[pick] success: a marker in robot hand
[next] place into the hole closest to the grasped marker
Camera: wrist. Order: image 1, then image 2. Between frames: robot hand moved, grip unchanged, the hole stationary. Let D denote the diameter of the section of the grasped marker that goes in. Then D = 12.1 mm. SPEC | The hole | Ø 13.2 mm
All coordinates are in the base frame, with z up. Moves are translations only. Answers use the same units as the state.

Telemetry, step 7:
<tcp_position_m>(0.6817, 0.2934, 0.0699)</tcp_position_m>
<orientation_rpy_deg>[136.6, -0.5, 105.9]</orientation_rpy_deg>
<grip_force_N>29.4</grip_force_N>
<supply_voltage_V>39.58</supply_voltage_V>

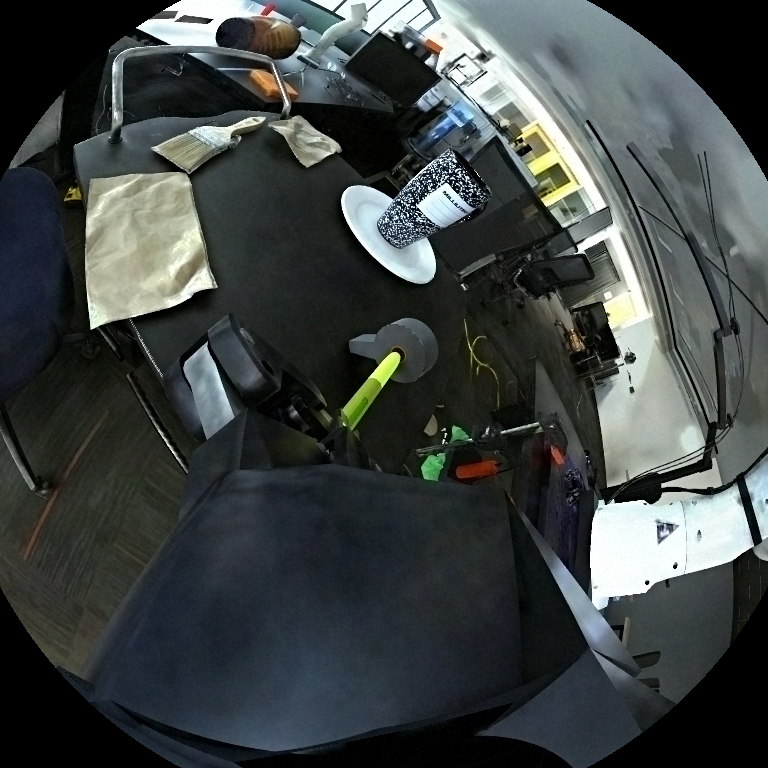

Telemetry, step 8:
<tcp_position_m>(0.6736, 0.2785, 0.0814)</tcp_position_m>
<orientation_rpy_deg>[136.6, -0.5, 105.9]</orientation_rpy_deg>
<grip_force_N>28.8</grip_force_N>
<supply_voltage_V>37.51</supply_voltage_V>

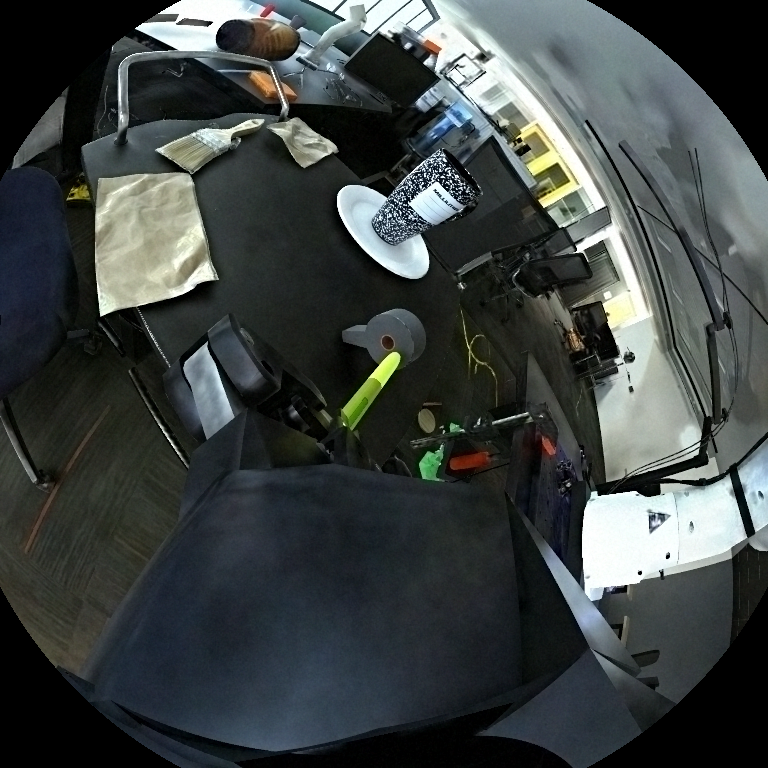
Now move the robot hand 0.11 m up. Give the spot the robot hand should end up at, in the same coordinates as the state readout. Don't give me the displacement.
(0.6736, 0.2785, 0.1914)
